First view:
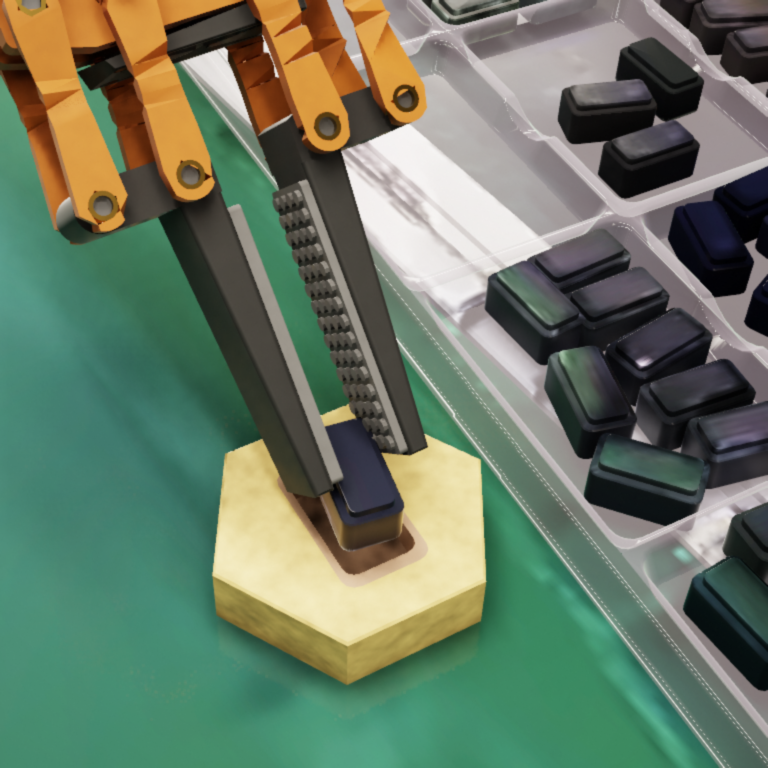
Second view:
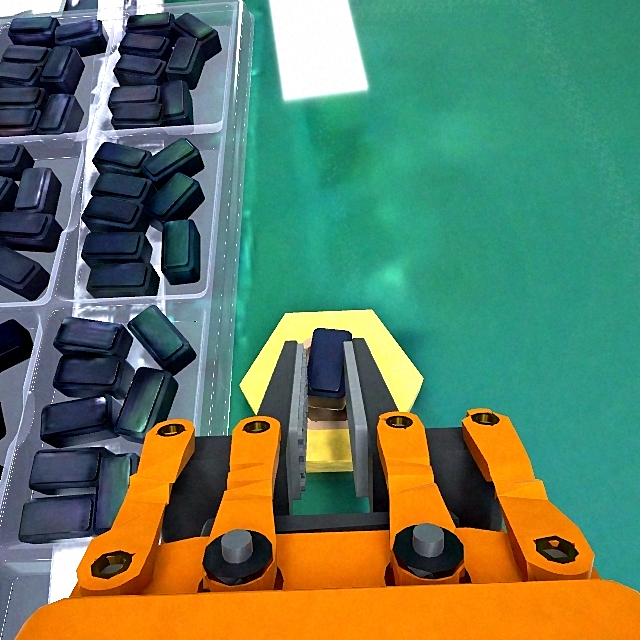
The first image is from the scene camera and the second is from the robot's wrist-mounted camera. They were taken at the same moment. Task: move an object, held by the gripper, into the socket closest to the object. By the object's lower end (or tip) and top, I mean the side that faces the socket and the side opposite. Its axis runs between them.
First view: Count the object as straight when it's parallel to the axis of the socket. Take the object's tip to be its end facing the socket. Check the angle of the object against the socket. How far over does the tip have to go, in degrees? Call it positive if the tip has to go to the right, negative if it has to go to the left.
+2°
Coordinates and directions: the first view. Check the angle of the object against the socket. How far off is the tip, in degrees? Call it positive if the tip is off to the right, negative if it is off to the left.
-2°
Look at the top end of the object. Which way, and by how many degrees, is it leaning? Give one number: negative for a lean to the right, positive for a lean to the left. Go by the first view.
-2°
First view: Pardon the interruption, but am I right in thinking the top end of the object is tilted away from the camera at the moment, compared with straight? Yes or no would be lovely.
No
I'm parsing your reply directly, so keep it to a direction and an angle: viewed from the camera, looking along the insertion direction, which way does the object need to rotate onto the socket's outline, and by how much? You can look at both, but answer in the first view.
counterclockwise 9°
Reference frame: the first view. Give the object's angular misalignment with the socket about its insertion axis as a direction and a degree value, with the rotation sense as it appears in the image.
clockwise 9 deg
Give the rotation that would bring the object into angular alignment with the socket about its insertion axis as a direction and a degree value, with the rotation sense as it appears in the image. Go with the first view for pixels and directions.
anticlockwise 9 deg
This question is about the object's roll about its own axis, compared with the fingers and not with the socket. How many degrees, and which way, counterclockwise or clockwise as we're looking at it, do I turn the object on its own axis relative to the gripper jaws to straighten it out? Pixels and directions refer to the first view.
9 degrees counterclockwise
